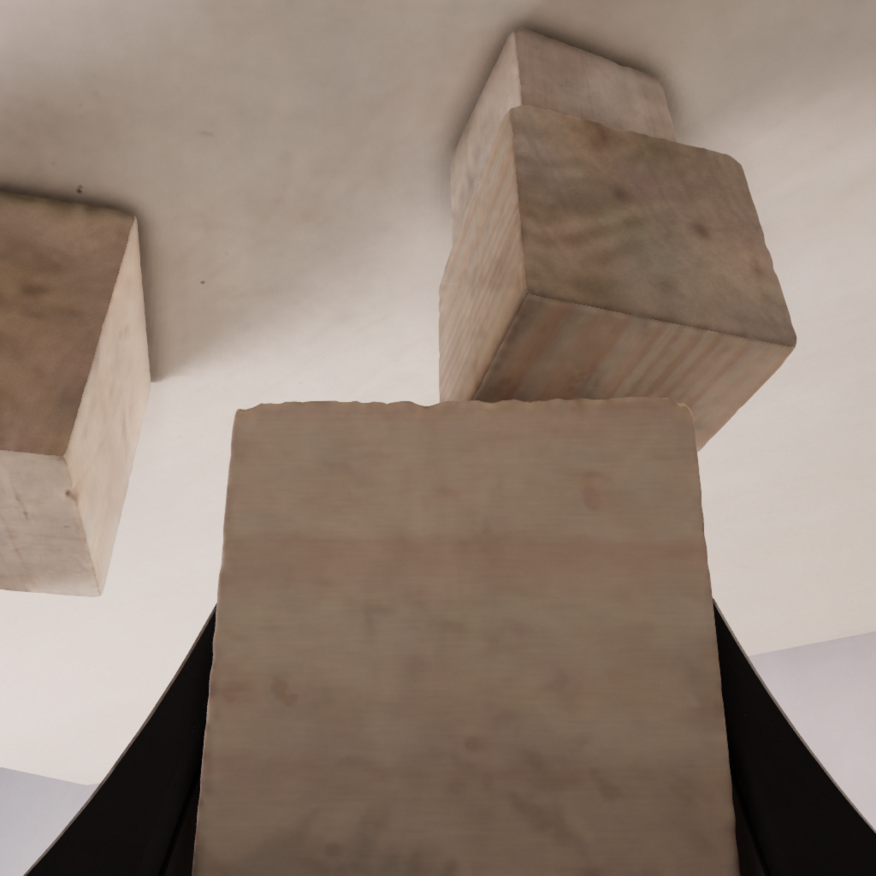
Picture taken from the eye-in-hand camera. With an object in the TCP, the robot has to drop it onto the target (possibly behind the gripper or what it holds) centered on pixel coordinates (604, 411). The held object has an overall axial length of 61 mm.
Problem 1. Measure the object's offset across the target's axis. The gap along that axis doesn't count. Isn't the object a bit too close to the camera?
Yes
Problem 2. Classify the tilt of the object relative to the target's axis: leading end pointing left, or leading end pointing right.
Right
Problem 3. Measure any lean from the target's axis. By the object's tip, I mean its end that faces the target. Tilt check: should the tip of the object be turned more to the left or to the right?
left
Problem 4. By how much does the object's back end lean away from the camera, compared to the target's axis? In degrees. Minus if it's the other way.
+15.0
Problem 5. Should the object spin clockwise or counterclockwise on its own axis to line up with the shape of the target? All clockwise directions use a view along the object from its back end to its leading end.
Clockwise
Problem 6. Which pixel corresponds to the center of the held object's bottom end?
[461, 465]
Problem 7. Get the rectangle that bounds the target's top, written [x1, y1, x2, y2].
[438, 294, 804, 495]
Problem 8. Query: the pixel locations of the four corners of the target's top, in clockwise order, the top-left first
[525, 294], [804, 349], [660, 495], [438, 463]
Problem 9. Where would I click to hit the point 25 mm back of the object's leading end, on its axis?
[462, 619]
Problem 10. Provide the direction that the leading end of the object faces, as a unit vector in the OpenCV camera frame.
[0.00, -0.95, 0.32]
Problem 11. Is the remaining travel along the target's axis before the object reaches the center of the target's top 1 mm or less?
No
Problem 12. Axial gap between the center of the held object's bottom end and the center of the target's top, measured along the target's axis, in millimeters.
15.3 mm
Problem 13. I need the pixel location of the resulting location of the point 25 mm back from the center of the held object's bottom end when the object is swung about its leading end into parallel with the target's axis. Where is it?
[465, 607]
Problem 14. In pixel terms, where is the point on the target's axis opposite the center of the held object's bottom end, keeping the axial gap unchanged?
[614, 484]
